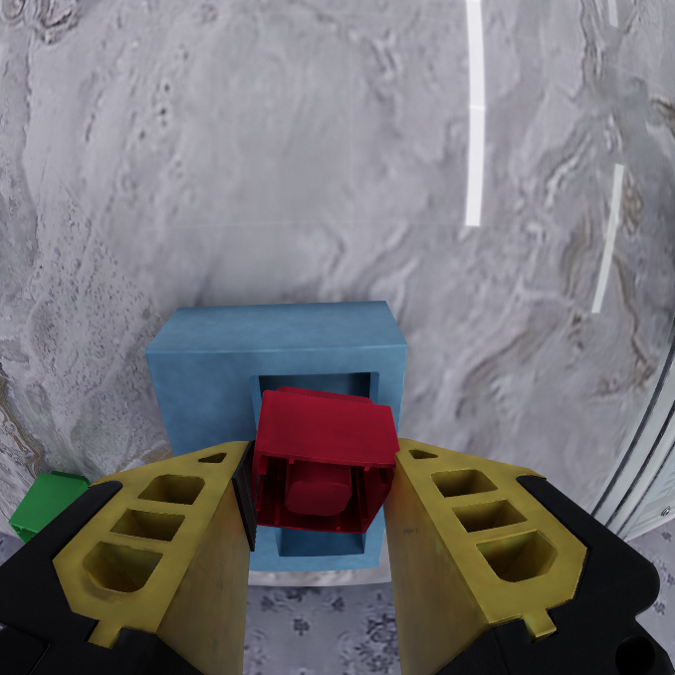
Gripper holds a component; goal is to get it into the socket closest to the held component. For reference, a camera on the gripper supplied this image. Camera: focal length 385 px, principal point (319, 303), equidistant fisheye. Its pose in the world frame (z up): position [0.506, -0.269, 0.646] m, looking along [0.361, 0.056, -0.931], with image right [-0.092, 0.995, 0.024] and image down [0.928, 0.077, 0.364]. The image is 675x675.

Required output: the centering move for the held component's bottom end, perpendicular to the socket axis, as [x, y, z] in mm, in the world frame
[3.8, 0.1, 0.0]
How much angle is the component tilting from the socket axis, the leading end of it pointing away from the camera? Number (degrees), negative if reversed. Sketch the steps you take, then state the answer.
Leading end at (317, 426)
20 mm back along its center line: (317, 485)
If it were straight, that would be at (318, 479)
The difference has a component of 6.3 px further from the camera
At about 2.73 px/mm, that's 6.3 / 2.73 = 2.3 mm
Its tail end leans asin(2.3 / 20) = 7° that way, so its leading end points nearer to the camera
Answer: -7
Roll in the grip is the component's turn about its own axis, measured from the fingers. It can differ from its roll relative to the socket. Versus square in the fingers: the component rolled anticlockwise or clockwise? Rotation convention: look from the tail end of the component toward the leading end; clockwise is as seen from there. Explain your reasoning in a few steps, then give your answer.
Across its leading end, its midline runs from (269, 419) to (363, 431)
Square in the fingers, that would run from (269, 425) to (365, 425)
So it's rolled about 11° clockwise
Answer: clockwise
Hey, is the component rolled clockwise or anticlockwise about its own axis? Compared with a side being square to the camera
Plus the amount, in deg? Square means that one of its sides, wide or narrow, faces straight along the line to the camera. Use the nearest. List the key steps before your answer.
Across its leading end, its midline runs from (269, 419) to (363, 431)
Square to the camera, that would run from (269, 426) to (365, 425)
So it's rolled about 11° clockwise
Answer: clockwise, 11°
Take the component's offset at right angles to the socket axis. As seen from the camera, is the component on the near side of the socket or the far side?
near
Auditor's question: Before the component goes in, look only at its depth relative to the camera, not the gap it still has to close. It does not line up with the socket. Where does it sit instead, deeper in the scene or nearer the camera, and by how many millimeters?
Nearer the camera, 3.8 mm
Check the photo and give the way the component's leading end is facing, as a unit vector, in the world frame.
[-0.12, 0.00, -0.99]
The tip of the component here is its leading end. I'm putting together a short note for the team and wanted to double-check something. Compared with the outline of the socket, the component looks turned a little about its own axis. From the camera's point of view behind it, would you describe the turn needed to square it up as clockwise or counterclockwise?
Counterclockwise
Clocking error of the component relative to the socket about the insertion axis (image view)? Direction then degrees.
CW 12 deg
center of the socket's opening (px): (316, 425)
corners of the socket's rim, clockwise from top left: (248, 375), (379, 371), (373, 463), (262, 467)
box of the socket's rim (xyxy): [248, 371, 379, 467]
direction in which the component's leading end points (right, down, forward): [-0.01, -0.47, 0.88]
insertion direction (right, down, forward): [-0.02, -0.36, 0.93]
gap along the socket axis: 5.2 mm
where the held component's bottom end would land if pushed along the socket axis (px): (316, 415)
